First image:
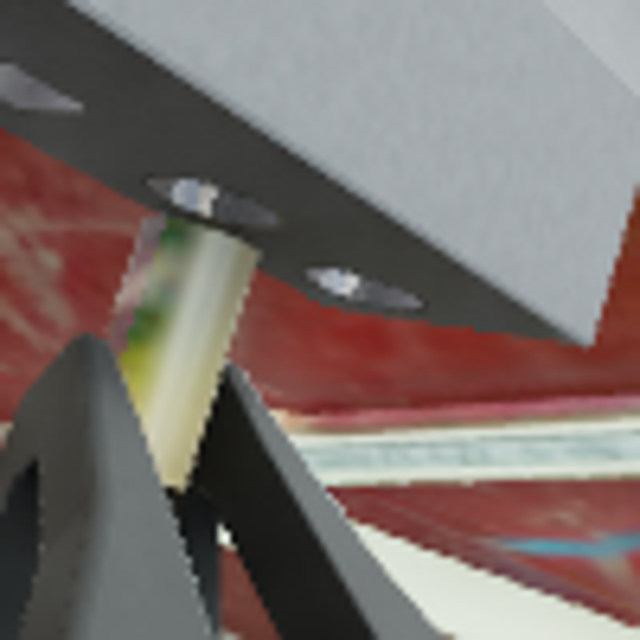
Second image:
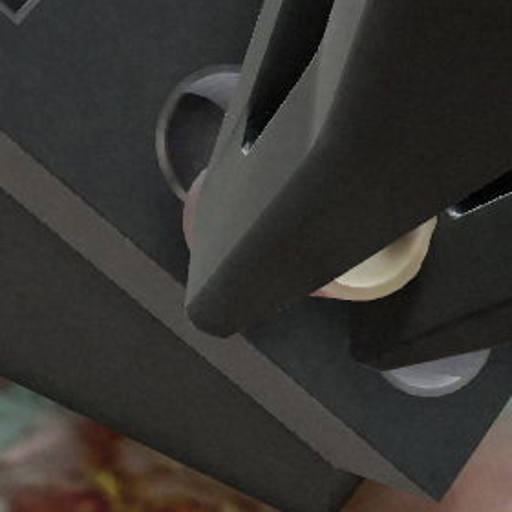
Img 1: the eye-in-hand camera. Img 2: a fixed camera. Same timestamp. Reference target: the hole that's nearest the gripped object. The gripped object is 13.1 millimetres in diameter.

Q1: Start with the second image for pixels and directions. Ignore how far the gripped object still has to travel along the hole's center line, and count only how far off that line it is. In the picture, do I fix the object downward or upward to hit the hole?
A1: Fix it upward in the picture.
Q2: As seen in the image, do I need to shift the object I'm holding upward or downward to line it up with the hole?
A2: upward
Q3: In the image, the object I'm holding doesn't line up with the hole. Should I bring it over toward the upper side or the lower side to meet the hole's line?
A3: upper
